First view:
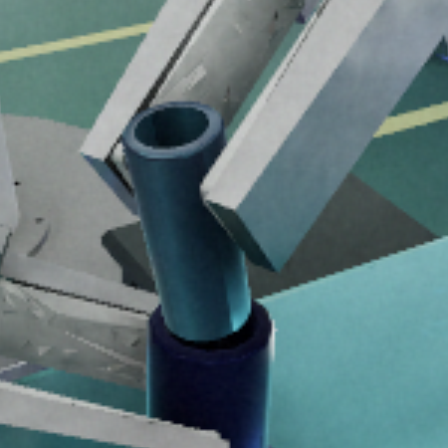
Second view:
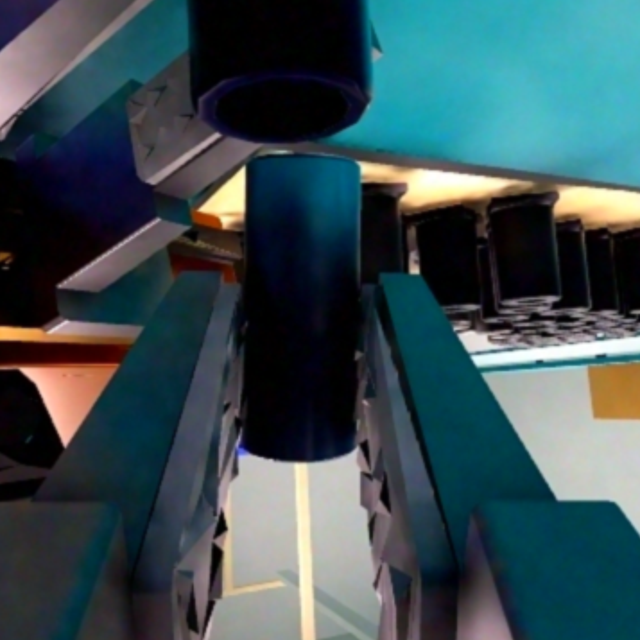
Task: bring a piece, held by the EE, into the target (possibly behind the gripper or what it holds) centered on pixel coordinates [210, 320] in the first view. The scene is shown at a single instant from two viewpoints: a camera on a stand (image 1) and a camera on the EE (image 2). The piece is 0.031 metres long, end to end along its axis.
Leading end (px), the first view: (207, 312)
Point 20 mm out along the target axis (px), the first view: (213, 205)
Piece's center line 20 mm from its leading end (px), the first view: (185, 200)
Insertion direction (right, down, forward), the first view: [-0.01, 0.77, 0.64]
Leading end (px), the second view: (303, 162)
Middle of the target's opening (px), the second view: (282, 111)
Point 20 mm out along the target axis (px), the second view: (290, 300)
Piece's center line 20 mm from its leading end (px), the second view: (300, 346)
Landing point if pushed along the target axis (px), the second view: (301, 124)
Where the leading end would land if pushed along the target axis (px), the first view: (207, 336)

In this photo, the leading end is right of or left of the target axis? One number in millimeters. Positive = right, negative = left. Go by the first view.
-0.5

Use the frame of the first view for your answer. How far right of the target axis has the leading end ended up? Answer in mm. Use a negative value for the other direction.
-0.5

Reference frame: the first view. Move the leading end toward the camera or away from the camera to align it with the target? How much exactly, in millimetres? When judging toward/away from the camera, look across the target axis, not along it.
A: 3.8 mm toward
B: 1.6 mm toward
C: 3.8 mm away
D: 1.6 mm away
C

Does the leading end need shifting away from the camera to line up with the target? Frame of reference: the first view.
Yes

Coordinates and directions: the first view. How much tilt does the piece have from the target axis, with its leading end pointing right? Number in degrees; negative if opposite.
9

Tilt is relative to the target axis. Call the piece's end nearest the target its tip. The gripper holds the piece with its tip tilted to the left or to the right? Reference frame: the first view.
The tip is tilted to the right.

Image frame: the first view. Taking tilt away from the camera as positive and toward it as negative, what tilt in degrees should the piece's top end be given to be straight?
+6°

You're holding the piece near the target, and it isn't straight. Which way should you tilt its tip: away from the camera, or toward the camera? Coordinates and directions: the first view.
toward
